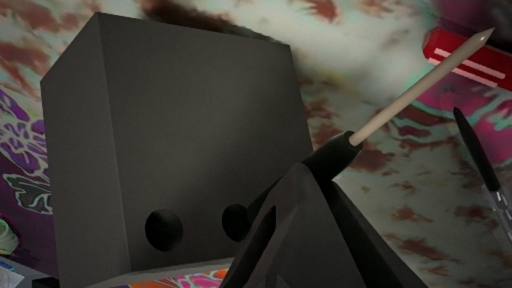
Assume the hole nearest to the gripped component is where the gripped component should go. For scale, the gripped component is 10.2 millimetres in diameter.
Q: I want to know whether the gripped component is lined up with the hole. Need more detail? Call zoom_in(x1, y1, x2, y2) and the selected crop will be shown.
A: zoom_in(180, 188, 280, 288)
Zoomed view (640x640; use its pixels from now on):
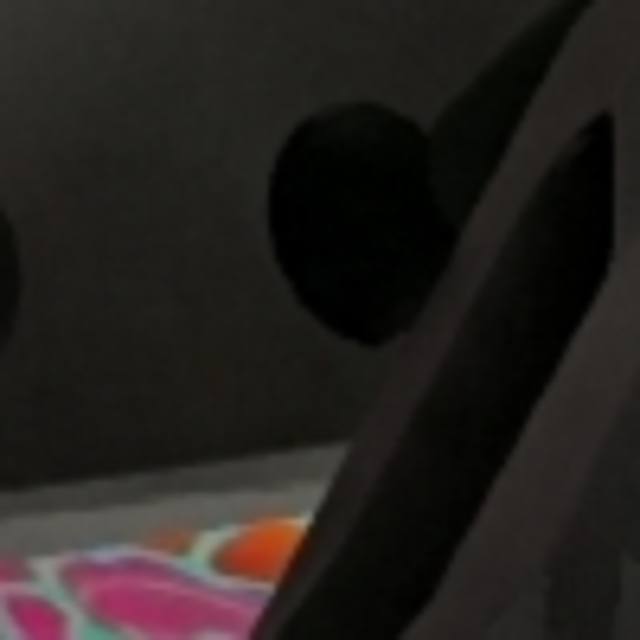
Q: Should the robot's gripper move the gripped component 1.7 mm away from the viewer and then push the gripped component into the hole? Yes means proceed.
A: No. Swing the gripped component's rear end 12° toward the bottom of the picture and 3° away from the viewer, pivoting on its leading end. Then make that move, and guide it straight in.
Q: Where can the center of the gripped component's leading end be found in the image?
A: [493, 194]
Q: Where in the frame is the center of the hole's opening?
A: [371, 223]
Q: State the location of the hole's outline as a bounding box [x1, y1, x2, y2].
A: [268, 101, 470, 347]
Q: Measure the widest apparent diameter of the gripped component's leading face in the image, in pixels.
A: 178
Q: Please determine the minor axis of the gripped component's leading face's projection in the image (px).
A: 138
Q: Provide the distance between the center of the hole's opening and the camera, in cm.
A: 18.4 cm
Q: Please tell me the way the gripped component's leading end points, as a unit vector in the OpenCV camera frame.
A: [-0.48, 0.49, 0.73]
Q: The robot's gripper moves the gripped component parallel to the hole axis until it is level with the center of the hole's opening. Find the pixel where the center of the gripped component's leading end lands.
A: [350, 245]
